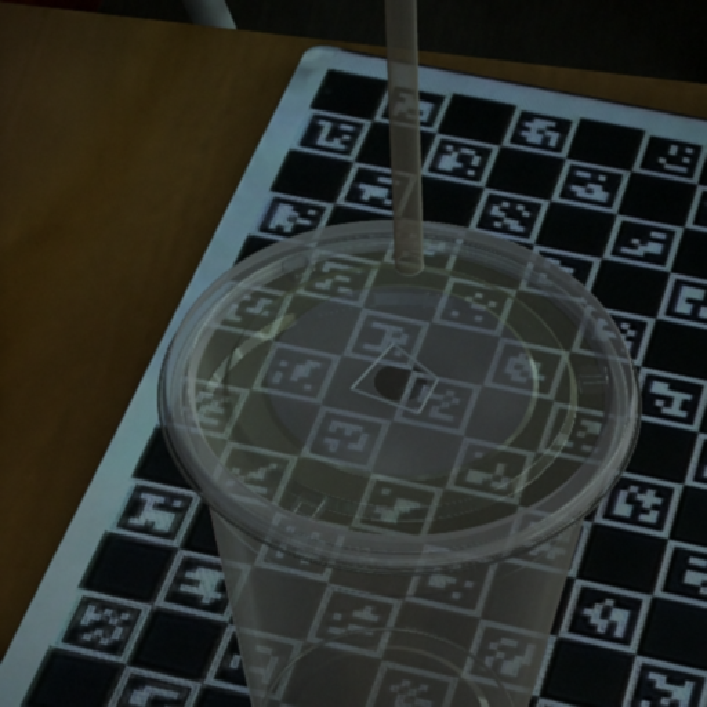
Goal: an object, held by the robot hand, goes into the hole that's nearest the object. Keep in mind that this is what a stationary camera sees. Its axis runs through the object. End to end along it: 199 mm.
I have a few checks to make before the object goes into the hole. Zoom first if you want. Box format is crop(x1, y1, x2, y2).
crop(250, 140, 570, 460)
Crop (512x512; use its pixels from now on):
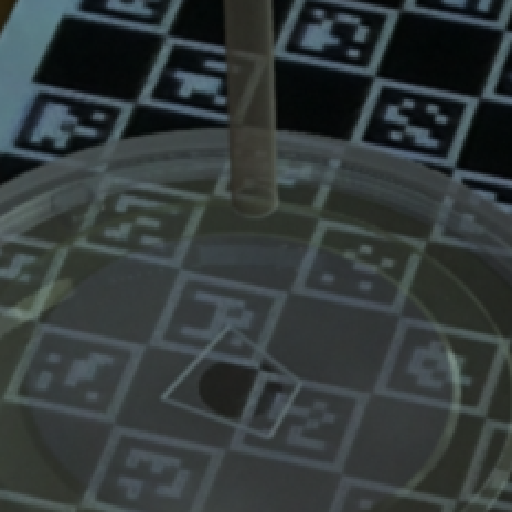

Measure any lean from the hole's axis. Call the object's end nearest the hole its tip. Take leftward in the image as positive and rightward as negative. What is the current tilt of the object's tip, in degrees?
-3.7°

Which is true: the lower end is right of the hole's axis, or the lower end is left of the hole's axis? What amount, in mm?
1.8 mm right

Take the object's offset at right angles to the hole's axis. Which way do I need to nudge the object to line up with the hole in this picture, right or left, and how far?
Left, 1.8 mm

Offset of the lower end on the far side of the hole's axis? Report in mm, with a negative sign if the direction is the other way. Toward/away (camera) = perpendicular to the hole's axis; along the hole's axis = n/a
0.7

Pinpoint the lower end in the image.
(254, 202)

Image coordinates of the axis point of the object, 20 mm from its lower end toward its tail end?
(250, 87)

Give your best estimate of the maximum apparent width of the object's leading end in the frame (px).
48

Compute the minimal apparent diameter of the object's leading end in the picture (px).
34

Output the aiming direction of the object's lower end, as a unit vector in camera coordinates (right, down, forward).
[0.04, 0.68, 0.73]

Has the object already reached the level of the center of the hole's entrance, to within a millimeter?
no

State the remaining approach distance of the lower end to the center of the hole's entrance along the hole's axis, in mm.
31.6 mm

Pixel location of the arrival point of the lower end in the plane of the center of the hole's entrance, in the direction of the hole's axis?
(244, 376)
